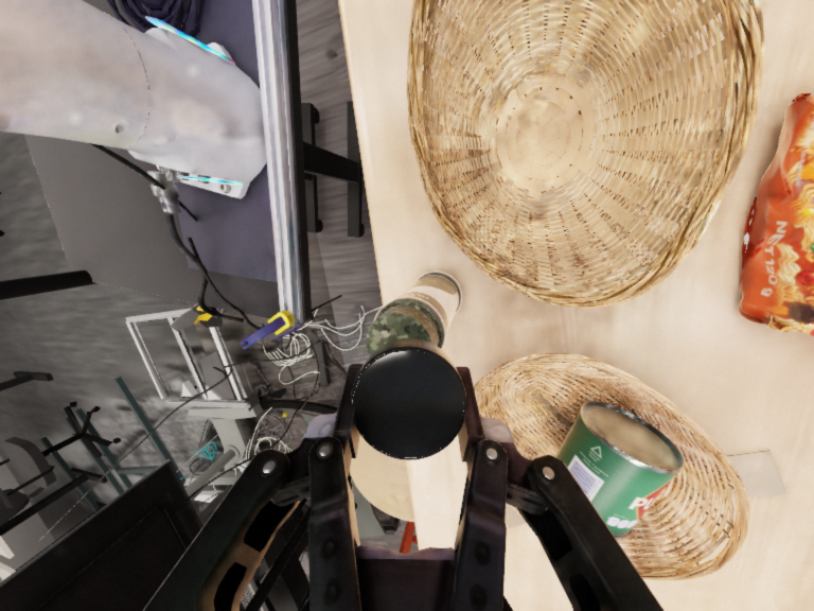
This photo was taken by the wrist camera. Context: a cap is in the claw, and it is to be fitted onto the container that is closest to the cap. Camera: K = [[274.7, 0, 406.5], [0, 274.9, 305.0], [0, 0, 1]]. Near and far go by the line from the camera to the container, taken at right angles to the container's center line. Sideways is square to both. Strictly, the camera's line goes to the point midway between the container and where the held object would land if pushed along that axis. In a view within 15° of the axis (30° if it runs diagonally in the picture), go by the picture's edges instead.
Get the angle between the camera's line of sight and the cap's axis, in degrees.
20°

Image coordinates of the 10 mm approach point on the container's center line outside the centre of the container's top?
[392, 354]

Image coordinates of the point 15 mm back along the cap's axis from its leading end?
[408, 400]

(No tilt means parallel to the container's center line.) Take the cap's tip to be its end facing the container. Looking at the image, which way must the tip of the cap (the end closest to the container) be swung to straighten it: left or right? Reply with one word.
right

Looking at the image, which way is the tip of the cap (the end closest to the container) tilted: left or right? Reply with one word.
left

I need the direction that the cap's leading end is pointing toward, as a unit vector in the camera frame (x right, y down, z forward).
[0.03, -0.07, 1.00]

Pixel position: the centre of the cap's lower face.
[409, 387]

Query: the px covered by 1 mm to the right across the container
1.7

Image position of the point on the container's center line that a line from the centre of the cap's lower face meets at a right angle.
[381, 369]

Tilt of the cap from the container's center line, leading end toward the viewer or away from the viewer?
away

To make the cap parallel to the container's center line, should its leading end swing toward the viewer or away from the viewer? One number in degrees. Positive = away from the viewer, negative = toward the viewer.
-19

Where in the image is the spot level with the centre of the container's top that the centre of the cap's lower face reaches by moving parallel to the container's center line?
[422, 362]

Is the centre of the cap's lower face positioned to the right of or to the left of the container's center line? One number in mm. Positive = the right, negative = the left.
16

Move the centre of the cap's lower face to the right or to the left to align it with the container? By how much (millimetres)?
left, 16 mm
